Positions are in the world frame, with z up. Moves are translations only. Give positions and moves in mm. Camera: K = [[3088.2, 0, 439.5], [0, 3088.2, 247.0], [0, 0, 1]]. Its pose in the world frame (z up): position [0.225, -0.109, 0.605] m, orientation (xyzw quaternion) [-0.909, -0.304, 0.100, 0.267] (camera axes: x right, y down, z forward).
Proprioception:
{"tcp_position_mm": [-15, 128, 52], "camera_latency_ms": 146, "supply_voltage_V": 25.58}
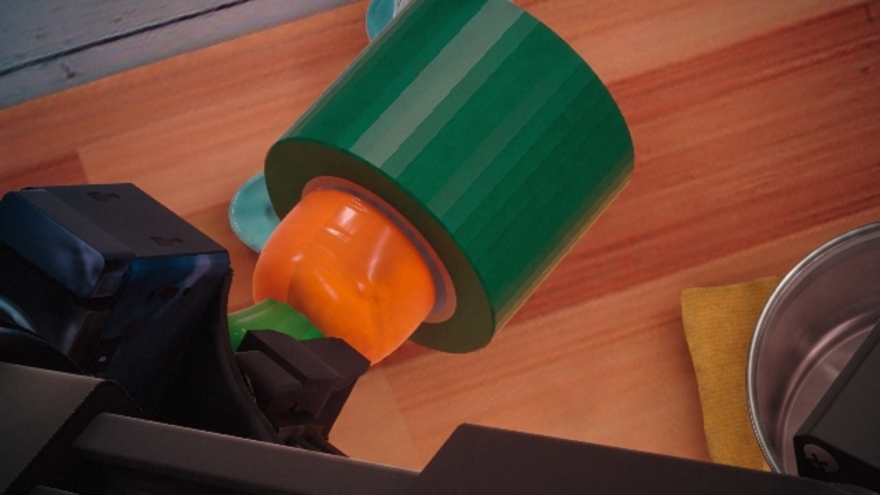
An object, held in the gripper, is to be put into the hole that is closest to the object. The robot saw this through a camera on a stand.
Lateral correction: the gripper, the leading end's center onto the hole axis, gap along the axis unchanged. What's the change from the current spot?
[0, 0, -3]
